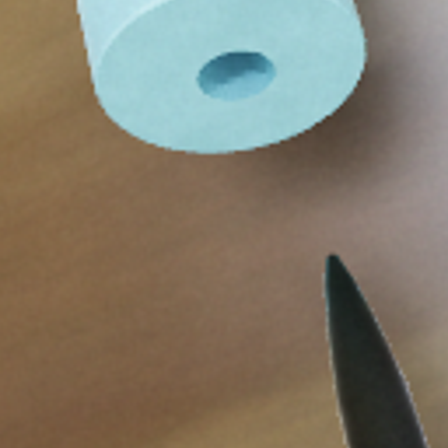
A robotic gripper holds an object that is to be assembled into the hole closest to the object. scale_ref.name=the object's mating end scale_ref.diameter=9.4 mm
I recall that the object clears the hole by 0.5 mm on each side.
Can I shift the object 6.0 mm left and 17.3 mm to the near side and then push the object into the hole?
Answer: No. Tilt the object's tail end 13° to the far side, pivoting on its leading end. Then make that move, and slide it straight in.
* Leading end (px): (331, 255)
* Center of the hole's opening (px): (236, 76)
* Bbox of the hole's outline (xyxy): [197, 50, 275, 100]
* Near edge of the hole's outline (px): (229, 52)
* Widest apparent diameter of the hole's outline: 79 px
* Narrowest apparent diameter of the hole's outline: 48 px
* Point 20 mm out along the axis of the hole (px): (270, 202)
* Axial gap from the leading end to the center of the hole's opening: 20.8 mm
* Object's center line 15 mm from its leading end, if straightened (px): (358, 348)
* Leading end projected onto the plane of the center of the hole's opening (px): (297, 136)
